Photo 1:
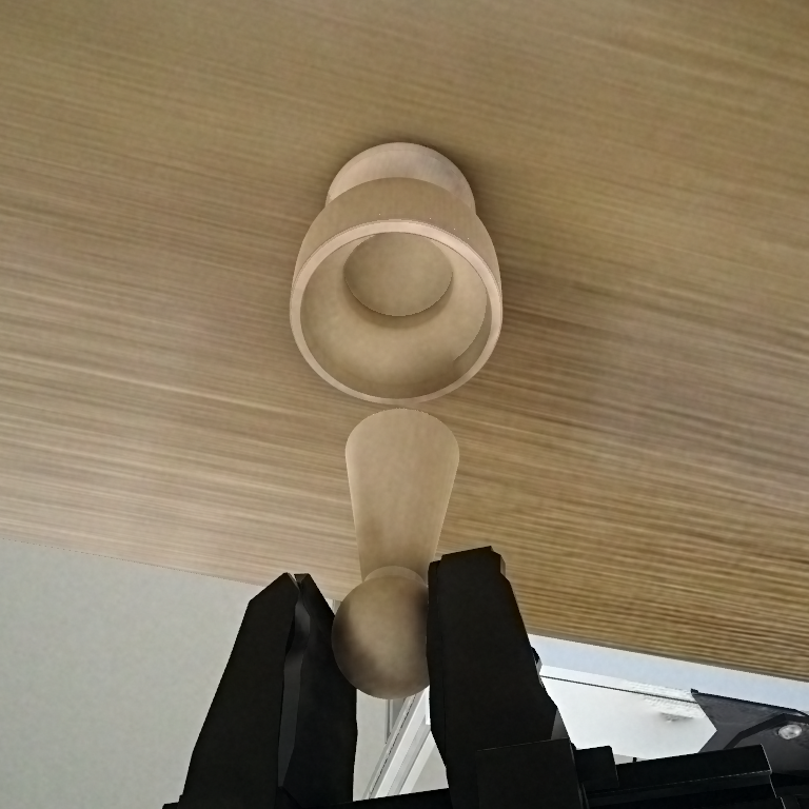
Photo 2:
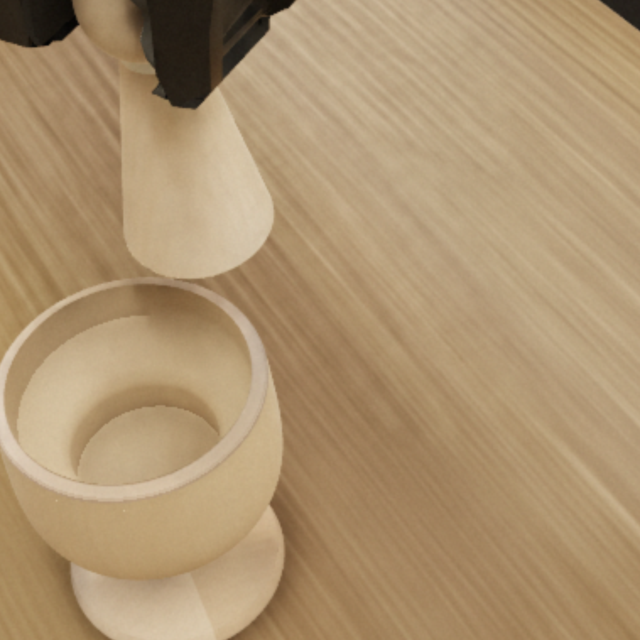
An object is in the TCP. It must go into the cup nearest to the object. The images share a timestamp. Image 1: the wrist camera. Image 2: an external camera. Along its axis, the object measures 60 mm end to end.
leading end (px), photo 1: x=402, y=454
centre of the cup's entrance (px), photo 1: x=395, y=320
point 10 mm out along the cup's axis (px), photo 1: x=395, y=344
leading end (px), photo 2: x=198, y=221
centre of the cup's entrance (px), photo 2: x=126, y=380
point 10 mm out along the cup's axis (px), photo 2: x=115, y=343
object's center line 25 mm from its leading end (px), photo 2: x=172, y=114
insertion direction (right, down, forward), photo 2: [0.19, 0.67, 0.72]
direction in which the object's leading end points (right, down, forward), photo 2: [0.20, 0.63, 0.75]
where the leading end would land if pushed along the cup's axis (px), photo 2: x=215, y=299
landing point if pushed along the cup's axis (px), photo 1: x=403, y=400
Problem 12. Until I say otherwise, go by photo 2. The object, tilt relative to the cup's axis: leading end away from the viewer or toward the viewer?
away
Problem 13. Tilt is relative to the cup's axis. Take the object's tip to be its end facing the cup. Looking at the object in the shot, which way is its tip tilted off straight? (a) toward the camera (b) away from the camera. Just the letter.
b
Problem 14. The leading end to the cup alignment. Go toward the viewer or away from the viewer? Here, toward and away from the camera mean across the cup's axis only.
toward
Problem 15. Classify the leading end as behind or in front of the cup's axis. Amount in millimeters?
behind, 12.8 mm
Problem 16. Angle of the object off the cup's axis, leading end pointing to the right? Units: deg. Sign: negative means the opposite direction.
1
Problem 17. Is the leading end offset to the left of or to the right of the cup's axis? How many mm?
right, 18.2 mm
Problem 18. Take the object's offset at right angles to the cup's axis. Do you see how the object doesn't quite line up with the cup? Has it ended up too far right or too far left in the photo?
It's ended up too far right.
